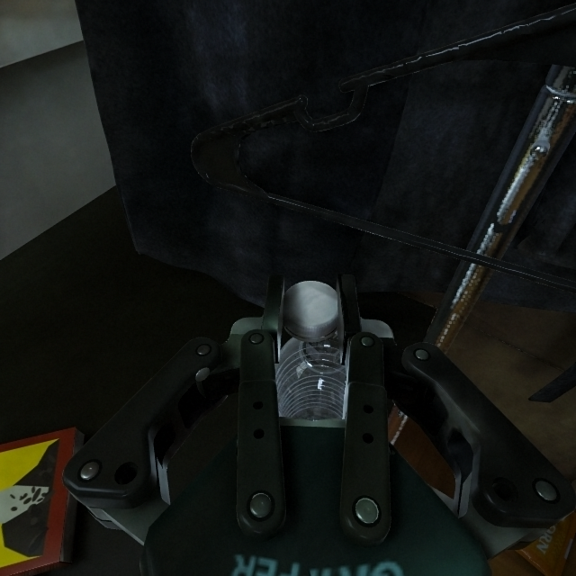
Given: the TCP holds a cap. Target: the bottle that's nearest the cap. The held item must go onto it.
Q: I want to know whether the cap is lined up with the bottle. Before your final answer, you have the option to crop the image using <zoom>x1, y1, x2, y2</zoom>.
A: <zoom>240, 260, 370, 390</zoom>
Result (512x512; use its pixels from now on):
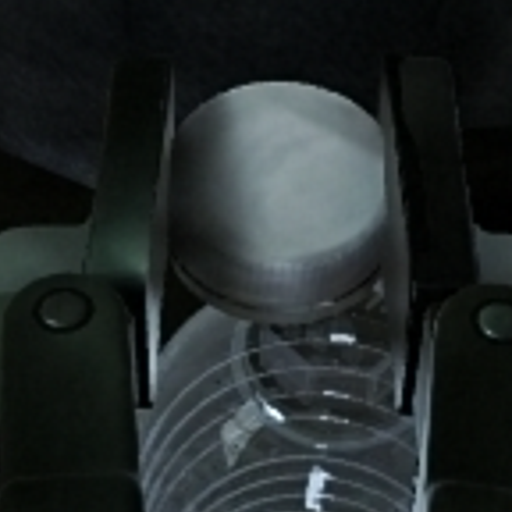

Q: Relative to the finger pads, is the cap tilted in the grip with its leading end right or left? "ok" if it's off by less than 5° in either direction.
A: ok

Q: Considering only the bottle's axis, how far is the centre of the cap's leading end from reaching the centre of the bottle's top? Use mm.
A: 22 mm

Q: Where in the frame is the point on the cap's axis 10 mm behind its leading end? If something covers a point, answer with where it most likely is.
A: (280, 176)

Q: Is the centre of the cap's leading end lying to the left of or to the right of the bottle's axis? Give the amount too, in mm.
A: 8 mm left

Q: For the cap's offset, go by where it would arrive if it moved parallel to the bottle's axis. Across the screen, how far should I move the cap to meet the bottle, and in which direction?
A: 8 mm to the right

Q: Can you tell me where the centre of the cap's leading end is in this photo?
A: (278, 226)

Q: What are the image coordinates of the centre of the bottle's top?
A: (340, 306)

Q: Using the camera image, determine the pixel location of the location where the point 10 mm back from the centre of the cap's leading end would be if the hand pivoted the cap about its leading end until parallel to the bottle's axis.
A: (280, 176)

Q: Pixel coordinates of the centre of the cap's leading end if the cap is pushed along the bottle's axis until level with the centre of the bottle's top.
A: (275, 322)

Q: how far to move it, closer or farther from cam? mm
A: farther, 3 mm

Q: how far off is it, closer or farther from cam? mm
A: closer, 3 mm
